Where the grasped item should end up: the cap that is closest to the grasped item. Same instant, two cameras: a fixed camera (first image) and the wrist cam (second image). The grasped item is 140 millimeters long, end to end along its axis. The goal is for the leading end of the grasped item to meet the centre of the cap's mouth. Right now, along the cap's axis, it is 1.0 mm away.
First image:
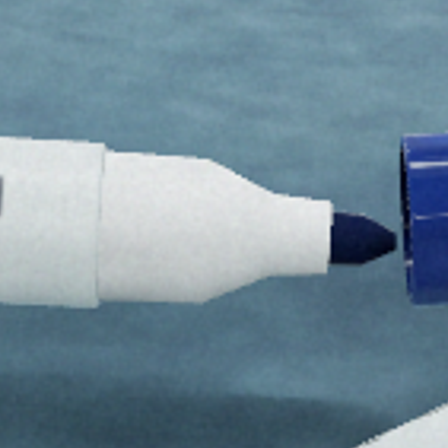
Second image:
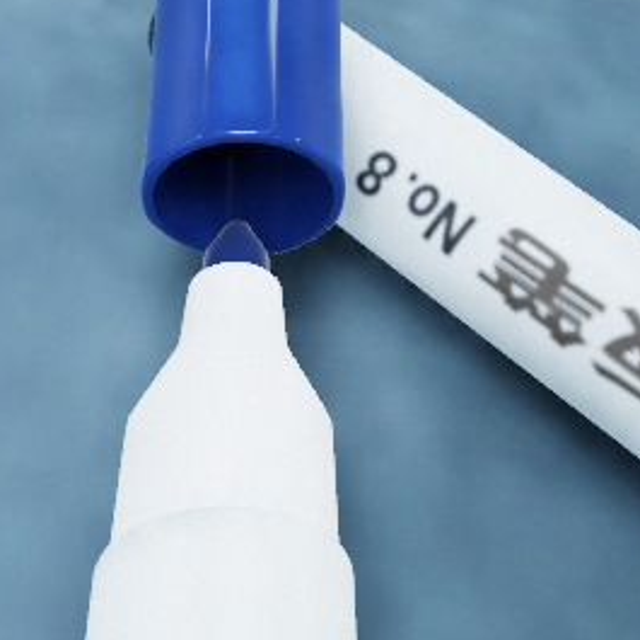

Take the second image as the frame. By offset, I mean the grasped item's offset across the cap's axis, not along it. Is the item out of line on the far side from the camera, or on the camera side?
On the far side from the camera, 2.0 mm.
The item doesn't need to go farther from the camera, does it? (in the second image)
No, it doesn't.
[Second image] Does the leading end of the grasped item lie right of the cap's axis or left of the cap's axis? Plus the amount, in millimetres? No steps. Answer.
0.4 mm left
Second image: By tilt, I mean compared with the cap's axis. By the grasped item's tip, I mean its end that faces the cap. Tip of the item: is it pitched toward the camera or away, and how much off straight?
Away, 7.1°
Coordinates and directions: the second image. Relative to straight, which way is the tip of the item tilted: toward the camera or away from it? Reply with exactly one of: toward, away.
away
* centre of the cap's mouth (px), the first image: (406, 221)
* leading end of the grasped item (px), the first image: (395, 241)
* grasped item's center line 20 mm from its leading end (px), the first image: (170, 229)
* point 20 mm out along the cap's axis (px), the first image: (179, 236)
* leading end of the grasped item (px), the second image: (237, 227)
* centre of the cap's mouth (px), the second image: (243, 199)
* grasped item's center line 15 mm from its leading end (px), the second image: (230, 407)
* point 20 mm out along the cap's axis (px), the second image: (237, 469)
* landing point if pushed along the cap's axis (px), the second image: (237, 216)
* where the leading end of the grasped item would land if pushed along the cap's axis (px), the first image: (406, 241)
